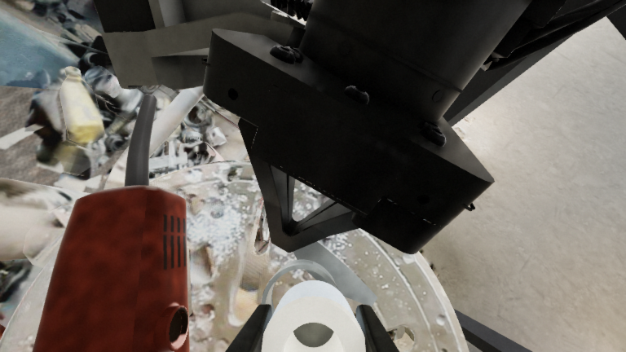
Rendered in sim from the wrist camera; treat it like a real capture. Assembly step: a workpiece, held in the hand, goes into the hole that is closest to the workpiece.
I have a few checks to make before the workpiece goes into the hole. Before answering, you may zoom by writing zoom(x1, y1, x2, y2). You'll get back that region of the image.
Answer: zoom(270, 202, 420, 352)
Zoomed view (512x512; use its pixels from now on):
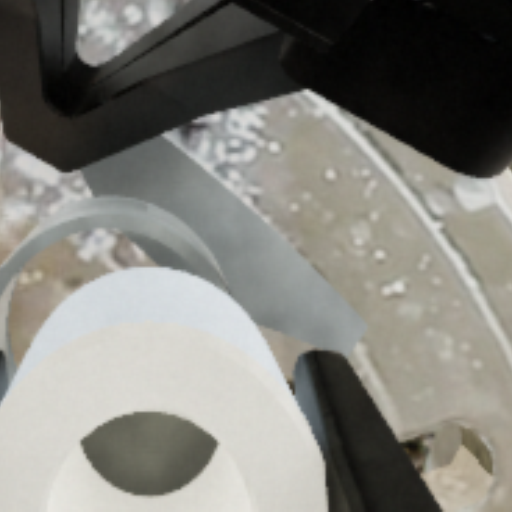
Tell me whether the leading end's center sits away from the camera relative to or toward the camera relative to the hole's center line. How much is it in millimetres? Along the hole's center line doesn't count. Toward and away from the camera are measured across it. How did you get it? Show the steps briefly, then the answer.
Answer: Leading end at (149, 408), hole at (106, 359)
Gap along the axis ≈ 9.4 mm
Pushed straight in, it lands at (148, 383)
Its miss has a component of 20.6 px away from the camera
Scale that way ≈ 7.8 px/mm
Offset = 20.6 / 7.8 = 2.6 mm
=> away, 2.6 mm
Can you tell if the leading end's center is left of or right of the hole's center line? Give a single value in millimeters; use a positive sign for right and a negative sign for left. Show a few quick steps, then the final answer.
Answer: Leading end at (149, 408), hole at (106, 359)
Gap along the axis ≈ 9.4 mm
Pushed straight in, it lands at (148, 383)
Its miss has a component of 43.9 px right
Scale that way ≈ 7.04 px/mm
Offset = 43.9 / 7.04 = 6.2 mm
=> +6.2
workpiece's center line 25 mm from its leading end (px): (149, 496)
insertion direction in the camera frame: [0.00, 0.24, 0.97]
